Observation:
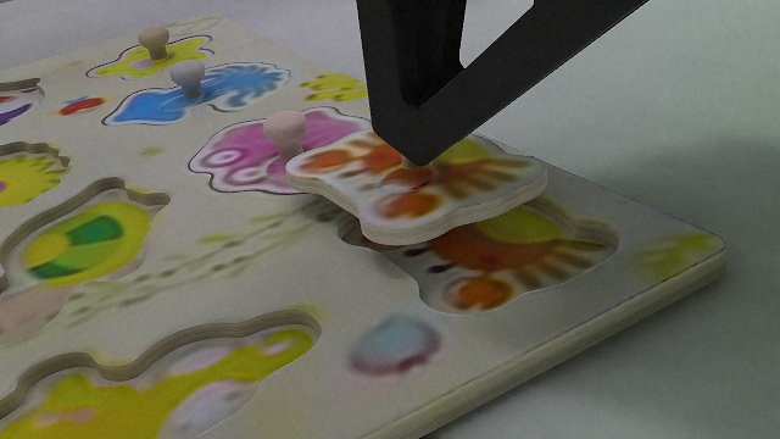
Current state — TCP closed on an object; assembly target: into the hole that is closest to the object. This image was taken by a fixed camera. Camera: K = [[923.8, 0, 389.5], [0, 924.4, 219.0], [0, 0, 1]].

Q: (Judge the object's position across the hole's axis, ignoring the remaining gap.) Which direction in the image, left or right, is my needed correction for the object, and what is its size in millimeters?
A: Right, 11 mm
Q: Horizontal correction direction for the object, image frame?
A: right
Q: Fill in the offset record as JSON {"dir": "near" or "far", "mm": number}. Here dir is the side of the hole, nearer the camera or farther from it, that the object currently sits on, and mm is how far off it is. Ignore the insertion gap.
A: {"dir": "far", "mm": 15}
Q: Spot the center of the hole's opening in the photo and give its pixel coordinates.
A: [469, 233]
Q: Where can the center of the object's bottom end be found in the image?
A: [410, 180]
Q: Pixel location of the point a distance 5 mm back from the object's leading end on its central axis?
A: [407, 160]
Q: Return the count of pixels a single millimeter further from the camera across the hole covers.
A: 2.2
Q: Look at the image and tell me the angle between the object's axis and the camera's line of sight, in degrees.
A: 67
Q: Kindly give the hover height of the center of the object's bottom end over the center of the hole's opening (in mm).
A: 8
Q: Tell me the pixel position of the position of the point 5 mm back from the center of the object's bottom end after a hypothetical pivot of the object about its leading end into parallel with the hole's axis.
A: [407, 160]
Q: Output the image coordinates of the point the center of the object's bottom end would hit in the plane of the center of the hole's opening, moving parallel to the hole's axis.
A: [415, 210]
